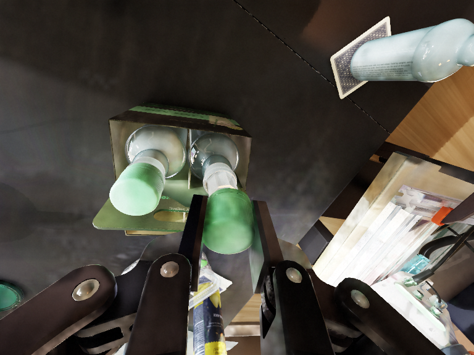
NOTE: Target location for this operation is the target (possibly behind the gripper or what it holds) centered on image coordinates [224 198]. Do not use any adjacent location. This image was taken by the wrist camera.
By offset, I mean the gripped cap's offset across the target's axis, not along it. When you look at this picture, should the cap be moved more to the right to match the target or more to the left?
left
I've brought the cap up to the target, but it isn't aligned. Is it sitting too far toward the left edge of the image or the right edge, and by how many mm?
The right edge, 1.4 mm
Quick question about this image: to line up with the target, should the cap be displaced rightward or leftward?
It should be displaced leftward.
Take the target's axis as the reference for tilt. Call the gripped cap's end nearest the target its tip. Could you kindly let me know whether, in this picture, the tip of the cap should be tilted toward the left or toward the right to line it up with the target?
The tip should be tilted toward the left.
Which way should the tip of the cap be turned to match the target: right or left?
Left
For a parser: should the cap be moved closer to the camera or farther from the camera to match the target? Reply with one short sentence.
It should be moved farther from the camera.
